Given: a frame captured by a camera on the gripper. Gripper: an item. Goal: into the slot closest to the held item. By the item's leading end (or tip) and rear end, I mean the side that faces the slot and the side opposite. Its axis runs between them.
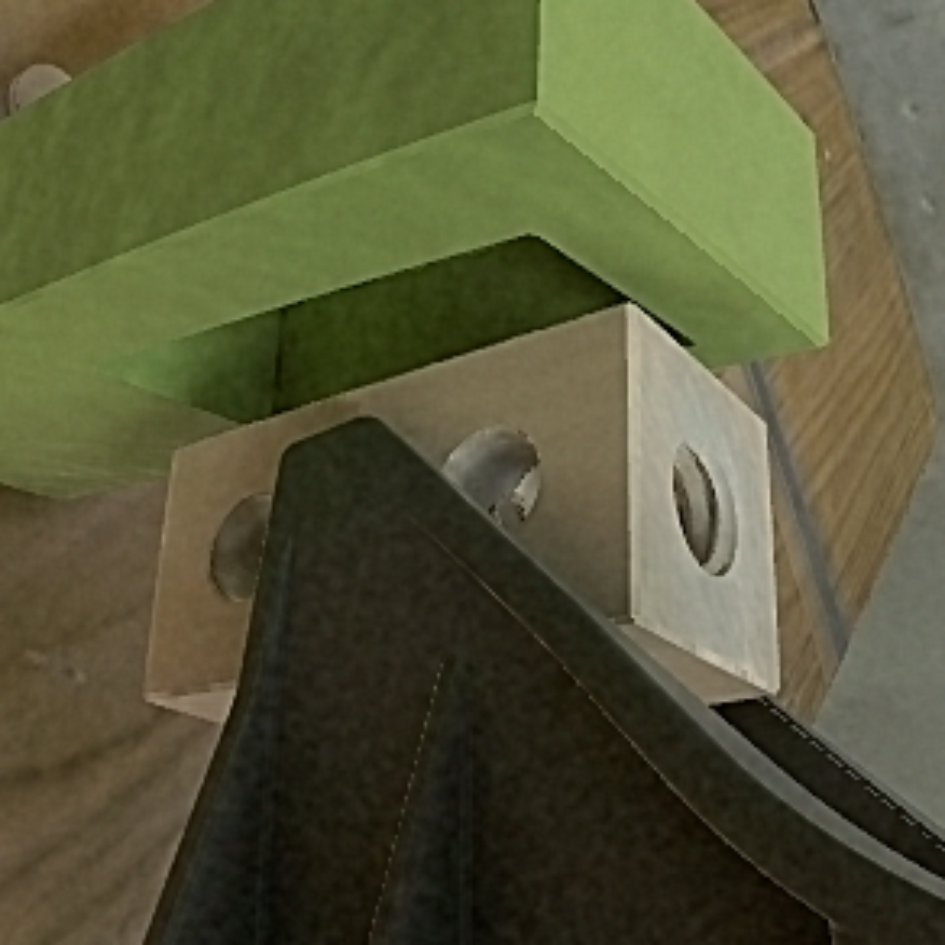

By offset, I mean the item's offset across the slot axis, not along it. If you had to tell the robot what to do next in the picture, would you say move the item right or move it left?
I'd say move it left.
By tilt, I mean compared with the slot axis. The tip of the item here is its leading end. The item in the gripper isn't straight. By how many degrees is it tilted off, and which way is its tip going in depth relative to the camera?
8.1°, tip away from the camera
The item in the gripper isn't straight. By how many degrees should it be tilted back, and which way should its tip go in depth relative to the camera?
8.1°, tip toward the camera
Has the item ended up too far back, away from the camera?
Yes
